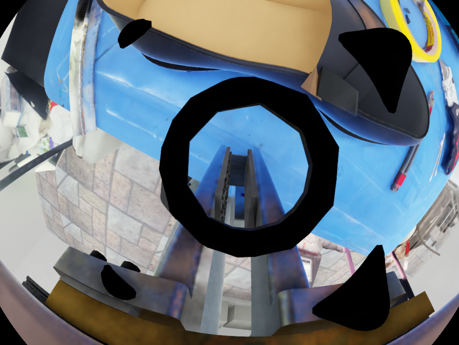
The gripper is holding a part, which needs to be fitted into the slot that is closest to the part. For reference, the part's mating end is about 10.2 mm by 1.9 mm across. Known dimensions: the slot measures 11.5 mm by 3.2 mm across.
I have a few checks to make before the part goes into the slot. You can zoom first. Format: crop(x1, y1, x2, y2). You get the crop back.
crop(180, 120, 280, 220)
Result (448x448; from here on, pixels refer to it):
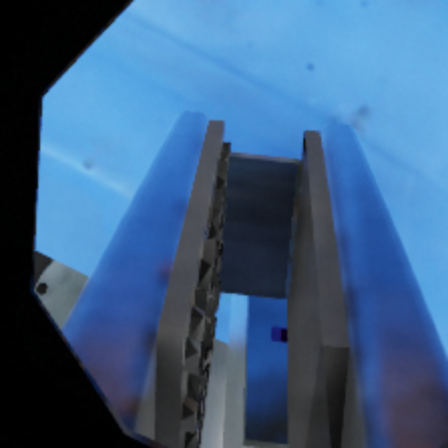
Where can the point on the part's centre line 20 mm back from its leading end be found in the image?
(265, 156)
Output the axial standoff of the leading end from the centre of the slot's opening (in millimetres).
7.5 mm
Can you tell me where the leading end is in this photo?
(251, 296)
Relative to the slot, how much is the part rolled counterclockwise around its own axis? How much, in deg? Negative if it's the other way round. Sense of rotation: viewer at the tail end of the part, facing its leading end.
-3.2
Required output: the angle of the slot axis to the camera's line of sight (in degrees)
57.5°
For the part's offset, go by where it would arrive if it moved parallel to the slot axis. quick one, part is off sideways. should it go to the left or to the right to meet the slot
to the right
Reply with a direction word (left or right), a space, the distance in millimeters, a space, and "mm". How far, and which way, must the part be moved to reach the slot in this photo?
right 10.4 mm
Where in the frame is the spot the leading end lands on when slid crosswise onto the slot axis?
(330, 295)
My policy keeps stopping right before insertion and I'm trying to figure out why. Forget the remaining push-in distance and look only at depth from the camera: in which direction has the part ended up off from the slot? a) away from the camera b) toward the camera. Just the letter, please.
b
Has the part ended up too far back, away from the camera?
No
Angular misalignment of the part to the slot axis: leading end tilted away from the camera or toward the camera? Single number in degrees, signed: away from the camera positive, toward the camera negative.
1.0
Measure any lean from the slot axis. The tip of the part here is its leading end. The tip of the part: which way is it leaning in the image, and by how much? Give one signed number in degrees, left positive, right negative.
-4.2°
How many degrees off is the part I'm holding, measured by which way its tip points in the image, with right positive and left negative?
4.2°
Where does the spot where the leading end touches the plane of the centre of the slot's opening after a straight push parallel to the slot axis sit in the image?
(242, 342)
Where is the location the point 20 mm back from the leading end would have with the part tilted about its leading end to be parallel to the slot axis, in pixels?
(277, 157)
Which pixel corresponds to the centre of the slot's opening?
(319, 339)
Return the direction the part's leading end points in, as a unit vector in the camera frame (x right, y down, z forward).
[-0.07, 0.89, 0.46]
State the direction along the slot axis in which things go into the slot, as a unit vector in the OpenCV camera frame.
[-0.14, 0.88, 0.45]
